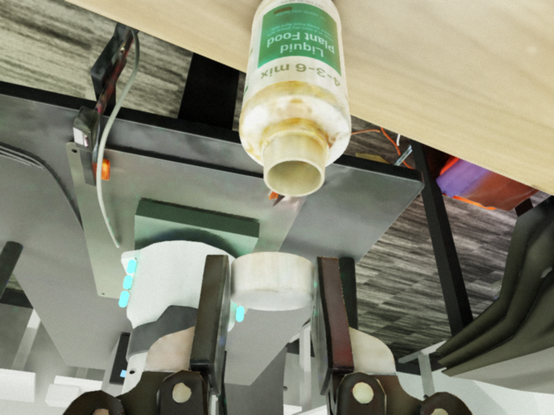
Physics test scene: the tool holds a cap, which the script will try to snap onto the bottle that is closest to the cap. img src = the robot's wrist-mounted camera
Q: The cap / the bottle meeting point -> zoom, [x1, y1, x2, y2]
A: [170, 110, 380, 320]
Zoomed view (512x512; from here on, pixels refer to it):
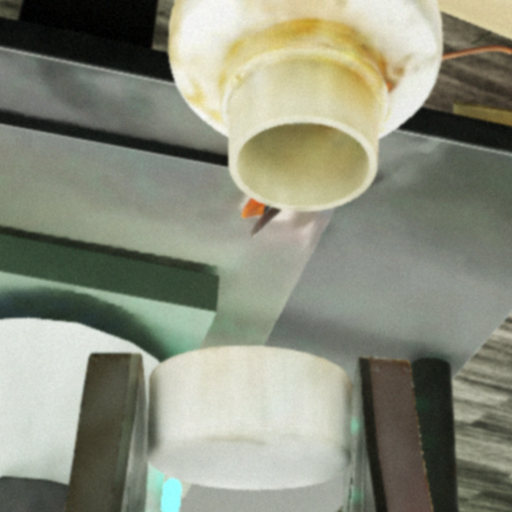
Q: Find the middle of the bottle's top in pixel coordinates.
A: [302, 167]
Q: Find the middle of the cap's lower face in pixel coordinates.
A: [250, 381]
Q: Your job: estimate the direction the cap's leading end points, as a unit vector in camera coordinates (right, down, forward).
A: [0.02, -0.88, 0.47]
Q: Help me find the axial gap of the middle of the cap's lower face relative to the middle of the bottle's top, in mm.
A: 29.5 mm
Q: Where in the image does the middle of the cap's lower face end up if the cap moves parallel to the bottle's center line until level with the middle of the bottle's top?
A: [257, 206]
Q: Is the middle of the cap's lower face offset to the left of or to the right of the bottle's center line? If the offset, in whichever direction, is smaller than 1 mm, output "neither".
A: Left
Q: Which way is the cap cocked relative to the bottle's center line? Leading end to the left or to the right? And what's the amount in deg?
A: Left, 1°
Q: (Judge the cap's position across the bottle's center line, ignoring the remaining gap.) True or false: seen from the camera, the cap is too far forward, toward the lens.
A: False
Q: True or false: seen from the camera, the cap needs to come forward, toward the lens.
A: True
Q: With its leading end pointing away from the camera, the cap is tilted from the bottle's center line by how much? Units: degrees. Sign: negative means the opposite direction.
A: -8
